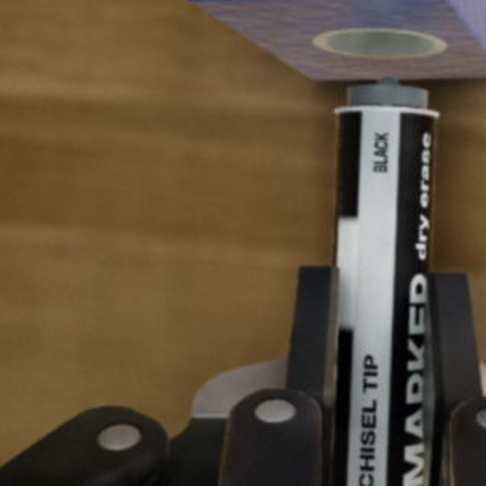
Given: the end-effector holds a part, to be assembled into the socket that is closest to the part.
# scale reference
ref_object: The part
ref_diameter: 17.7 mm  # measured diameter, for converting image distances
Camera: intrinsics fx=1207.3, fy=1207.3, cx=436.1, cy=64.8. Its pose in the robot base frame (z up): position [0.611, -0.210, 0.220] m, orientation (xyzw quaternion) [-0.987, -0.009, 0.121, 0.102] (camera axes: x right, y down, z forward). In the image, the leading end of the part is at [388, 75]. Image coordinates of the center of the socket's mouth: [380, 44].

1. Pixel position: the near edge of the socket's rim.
[380, 31]

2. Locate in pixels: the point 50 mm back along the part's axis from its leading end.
[376, 373]

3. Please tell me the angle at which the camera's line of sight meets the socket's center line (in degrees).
77 degrees

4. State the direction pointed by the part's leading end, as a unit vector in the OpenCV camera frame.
[0.03, -0.99, 0.14]

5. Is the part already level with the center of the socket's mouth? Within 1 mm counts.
No

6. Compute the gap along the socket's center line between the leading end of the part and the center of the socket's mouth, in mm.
4.0 mm

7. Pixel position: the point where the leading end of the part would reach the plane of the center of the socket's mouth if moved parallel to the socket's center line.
[389, 52]

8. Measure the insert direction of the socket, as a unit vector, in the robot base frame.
[-0.02, 1.00, 0.00]

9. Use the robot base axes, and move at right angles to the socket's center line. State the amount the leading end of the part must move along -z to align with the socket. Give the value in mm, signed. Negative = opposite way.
-6.5

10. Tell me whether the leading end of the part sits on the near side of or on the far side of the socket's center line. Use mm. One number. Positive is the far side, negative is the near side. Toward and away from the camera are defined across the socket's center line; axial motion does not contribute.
6.3

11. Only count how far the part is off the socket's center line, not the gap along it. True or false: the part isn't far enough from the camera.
False

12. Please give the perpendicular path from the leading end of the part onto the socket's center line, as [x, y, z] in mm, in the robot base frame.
[0.3, 0.0, 6.5]

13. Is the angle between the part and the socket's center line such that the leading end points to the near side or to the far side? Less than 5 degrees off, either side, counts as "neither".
neither

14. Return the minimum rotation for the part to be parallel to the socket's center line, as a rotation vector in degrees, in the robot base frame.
[-3, 0, 1]

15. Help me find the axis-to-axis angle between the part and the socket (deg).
4 degrees
